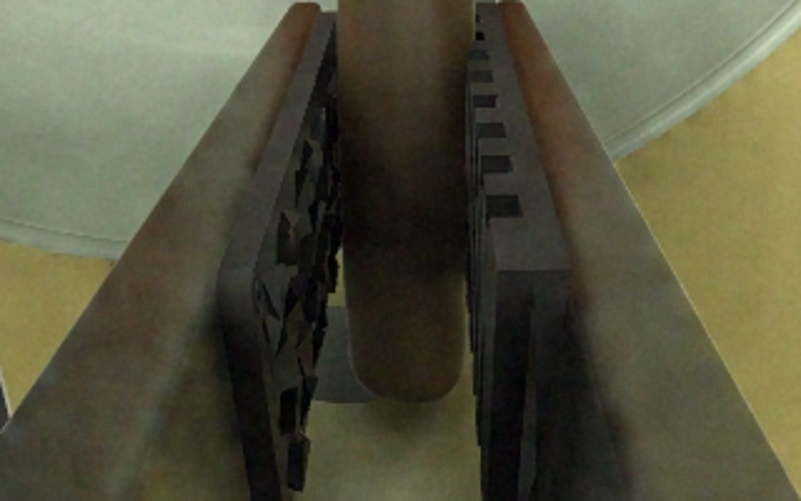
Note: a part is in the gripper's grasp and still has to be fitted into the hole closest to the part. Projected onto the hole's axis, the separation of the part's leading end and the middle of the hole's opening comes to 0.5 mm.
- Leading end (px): (407, 377)
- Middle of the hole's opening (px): (340, 350)
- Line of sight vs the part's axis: 43 deg
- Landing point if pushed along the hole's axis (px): (407, 381)

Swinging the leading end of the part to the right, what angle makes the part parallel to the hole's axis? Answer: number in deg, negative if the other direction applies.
-1

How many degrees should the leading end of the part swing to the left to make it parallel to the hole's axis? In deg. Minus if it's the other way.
1

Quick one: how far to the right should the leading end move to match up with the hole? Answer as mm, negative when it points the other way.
-8

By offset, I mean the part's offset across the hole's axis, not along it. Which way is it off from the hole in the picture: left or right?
Right

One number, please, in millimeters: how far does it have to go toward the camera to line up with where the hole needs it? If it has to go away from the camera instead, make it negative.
-5 mm

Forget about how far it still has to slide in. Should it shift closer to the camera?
No

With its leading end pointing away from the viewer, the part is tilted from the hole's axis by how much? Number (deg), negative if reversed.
4

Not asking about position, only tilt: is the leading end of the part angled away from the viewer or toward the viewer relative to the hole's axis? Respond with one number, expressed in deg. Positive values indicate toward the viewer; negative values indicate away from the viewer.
-4
